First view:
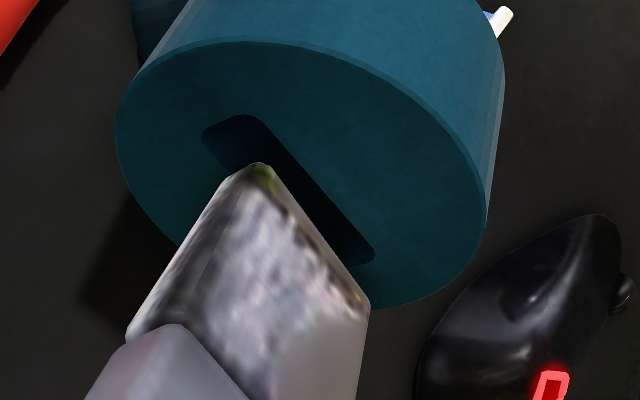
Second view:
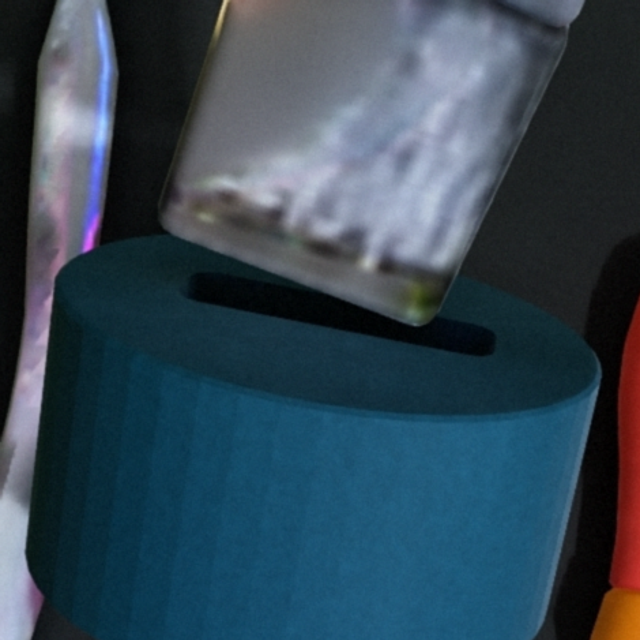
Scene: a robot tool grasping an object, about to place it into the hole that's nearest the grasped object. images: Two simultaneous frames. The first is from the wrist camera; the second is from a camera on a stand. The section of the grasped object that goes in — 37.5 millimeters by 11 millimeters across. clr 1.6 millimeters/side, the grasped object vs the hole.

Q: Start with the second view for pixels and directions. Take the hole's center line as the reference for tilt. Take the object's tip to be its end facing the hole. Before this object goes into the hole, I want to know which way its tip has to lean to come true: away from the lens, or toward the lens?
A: Toward the lens
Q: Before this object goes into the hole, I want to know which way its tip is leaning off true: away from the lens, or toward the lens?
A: Away from the lens
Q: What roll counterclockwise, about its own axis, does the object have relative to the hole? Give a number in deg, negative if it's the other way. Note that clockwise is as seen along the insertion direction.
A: +1
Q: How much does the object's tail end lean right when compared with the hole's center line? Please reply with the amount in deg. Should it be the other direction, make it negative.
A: +11
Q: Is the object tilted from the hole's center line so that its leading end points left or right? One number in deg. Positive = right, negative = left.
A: -11
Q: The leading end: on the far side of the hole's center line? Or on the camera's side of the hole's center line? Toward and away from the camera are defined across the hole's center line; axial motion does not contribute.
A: Far side
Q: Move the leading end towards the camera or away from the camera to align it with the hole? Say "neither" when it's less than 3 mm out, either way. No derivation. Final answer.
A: neither
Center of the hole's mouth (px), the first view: (292, 199)
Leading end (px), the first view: (301, 242)
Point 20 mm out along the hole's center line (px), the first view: (258, 285)
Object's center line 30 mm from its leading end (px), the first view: (264, 348)
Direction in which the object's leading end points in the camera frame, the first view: [0.17, -0.48, 0.86]
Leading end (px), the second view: (297, 269)
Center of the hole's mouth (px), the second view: (343, 313)
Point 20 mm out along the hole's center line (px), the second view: (368, 166)
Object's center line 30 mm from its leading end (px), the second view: (375, 72)
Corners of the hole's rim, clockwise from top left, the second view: (196, 268), (497, 328), (494, 360), (171, 296)
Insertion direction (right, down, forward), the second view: [-0.24, 0.92, 0.30]
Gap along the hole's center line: 4 mm
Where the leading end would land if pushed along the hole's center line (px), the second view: (292, 300)
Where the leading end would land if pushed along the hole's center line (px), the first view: (308, 225)
